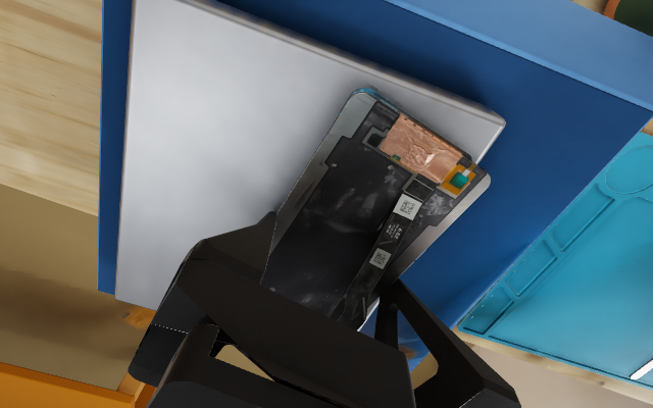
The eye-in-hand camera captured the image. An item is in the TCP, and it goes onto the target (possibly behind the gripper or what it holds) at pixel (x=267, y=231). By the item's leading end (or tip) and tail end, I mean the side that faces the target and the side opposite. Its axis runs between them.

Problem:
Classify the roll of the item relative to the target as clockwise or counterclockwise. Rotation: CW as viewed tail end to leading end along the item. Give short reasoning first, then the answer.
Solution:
Across its leading end, its midline runs from (269, 221) to (389, 283)
Matched to the target, that would run from (265, 230) to (395, 275)
So it's rolled about 10° clockwise
Answer: clockwise

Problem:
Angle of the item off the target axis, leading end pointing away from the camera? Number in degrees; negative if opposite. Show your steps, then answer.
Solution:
Leading end at (332, 253)
20 mm back along its center line: (330, 280)
If it were straight, that would be at (330, 281)
The difference has a component of 0.6 px toward the camera
At about 1.55 px/mm, that's 0.6 / 1.55 = 0.4 mm
Its tail end leans asin(0.4 / 20) = 1° that way, so its leading end points away from the camera
Answer: +1

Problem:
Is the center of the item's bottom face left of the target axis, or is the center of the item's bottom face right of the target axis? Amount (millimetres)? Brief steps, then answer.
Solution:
Leading end at (332, 253), target at (267, 231)
Gap along the axis ≈ 3.2 mm
Pushed straight on, it lands at (332, 250)
Its miss has a component of 67.7 px right
Scale that way ≈ 1.88 px/mm
Offset = 67.7 / 1.88 = 36.0 mm
Answer: right, 36.0 mm

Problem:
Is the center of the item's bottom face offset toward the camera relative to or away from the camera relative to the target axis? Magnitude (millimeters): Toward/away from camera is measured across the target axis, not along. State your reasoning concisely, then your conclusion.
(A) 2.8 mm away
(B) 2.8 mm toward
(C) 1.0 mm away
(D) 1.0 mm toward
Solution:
Leading end at (332, 253), target at (267, 231)
Gap along the axis ≈ 3.2 mm
Pushed straight on, it lands at (332, 250)
Its miss has a component of 4.2 px away from the camera
Scale that way ≈ 1.48 px/mm
Offset = 4.2 / 1.48 = 2.8 mm
Answer: A

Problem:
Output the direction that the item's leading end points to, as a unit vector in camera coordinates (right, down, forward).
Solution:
[0.05, -0.50, 0.86]

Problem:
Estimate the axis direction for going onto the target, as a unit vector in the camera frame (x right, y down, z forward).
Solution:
[0.07, -0.52, 0.85]
